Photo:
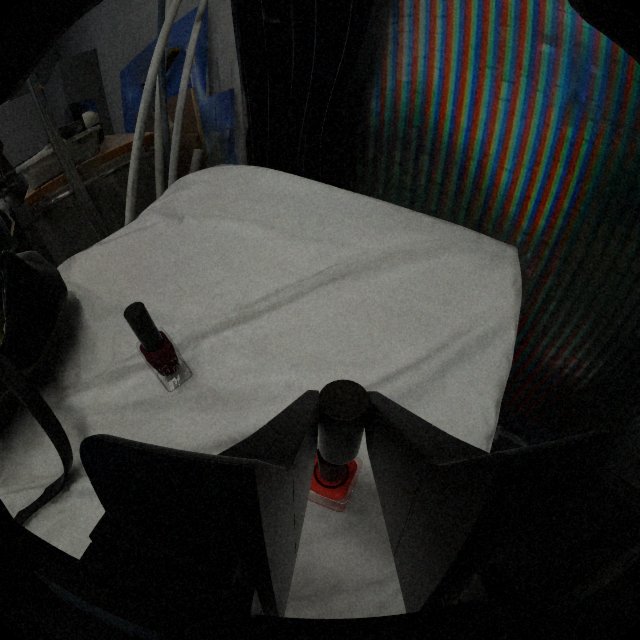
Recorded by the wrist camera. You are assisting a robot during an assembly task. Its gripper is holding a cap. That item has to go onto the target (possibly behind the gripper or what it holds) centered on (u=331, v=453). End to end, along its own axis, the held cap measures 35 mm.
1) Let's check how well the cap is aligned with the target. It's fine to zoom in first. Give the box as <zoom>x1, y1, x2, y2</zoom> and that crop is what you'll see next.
<zoom>270, 390, 370, 490</zoom>
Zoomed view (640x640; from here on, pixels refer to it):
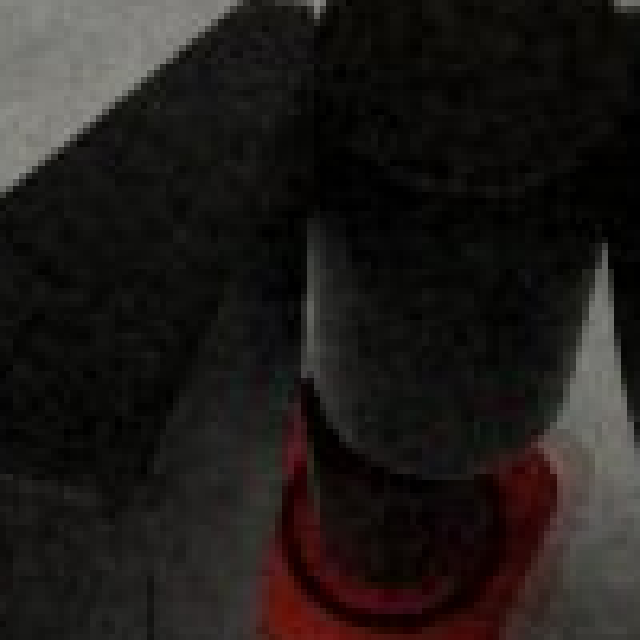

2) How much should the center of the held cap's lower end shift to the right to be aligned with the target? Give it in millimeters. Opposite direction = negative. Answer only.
-3.0

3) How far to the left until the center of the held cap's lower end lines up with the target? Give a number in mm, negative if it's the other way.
3.0

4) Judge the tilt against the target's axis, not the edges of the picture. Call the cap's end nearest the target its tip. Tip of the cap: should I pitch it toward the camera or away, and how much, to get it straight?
Away, 7°

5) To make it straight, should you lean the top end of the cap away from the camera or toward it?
toward

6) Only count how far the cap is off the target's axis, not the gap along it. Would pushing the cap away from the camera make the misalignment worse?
Yes

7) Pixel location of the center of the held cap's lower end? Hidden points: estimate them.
(442, 362)

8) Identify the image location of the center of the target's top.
(394, 404)

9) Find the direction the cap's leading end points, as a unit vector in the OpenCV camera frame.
[0.00, 0.77, 0.63]

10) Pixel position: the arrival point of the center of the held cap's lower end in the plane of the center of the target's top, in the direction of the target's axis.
(441, 380)

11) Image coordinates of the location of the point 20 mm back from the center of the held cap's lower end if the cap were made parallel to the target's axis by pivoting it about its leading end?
(451, 243)

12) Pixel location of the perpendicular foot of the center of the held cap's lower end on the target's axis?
(394, 387)

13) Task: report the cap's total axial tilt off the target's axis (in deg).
7 deg
